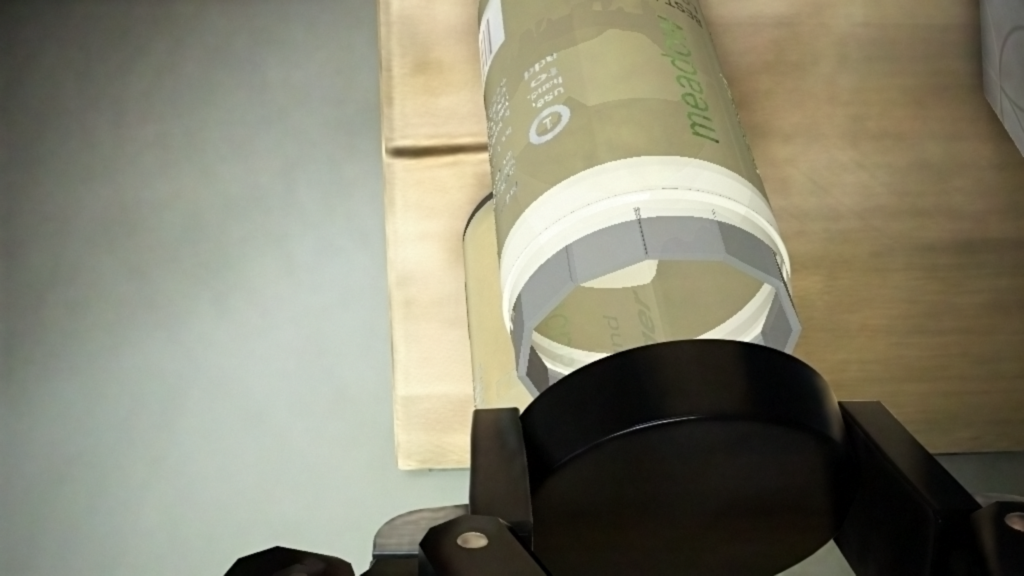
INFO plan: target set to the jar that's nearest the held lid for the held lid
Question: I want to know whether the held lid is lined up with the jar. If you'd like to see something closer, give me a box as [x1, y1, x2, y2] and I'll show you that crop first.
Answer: [430, 76, 930, 576]
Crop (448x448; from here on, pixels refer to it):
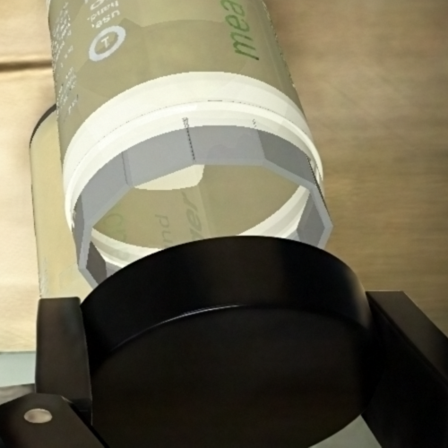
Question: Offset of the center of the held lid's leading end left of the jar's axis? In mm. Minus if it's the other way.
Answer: 1.0
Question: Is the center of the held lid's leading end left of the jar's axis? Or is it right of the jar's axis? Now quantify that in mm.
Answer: Left, 1.0 mm
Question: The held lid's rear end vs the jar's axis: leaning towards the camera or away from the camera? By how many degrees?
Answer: Away, 0.5 degrees
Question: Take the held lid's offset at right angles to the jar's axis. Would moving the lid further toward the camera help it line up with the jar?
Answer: Yes
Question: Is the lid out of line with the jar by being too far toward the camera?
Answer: No
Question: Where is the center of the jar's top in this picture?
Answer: (204, 248)
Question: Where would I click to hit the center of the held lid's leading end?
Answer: (216, 331)
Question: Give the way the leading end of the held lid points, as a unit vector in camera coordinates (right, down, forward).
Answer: [-0.07, -0.72, 0.69]
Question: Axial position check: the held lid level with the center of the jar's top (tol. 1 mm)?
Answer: No
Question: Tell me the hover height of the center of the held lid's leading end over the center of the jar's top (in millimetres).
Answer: 13.0 mm
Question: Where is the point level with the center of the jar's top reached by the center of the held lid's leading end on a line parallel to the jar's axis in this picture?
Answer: (203, 271)
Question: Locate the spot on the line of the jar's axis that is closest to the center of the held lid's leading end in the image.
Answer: (217, 308)
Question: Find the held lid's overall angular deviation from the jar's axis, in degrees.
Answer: 0.6 degrees
